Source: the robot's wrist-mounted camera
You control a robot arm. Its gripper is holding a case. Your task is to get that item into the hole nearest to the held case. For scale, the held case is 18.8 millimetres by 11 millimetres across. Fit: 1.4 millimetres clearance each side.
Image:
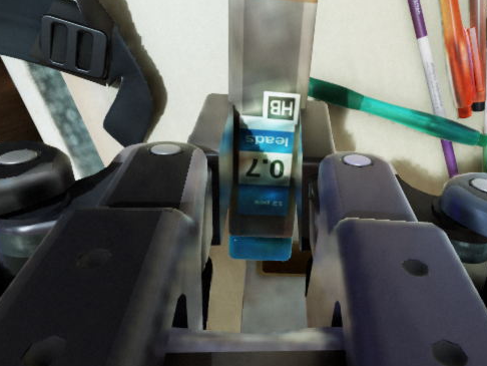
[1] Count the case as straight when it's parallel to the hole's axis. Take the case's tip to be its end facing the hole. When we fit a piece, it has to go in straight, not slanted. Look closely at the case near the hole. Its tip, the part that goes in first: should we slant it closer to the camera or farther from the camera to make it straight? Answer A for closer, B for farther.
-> B

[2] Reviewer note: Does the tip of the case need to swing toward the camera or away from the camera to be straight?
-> The tip needs to swing 11.6° away from the camera.

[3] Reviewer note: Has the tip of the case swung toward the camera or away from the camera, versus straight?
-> The tip has swung 11.6° toward the camera.

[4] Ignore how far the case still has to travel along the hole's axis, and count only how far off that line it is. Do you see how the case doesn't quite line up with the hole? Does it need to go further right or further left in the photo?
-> It needs to go further right.

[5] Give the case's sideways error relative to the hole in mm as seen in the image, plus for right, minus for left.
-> -11.1 mm

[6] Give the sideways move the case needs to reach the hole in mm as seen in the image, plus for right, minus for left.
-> +11.1 mm

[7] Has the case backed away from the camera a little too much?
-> No

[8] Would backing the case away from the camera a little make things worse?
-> No
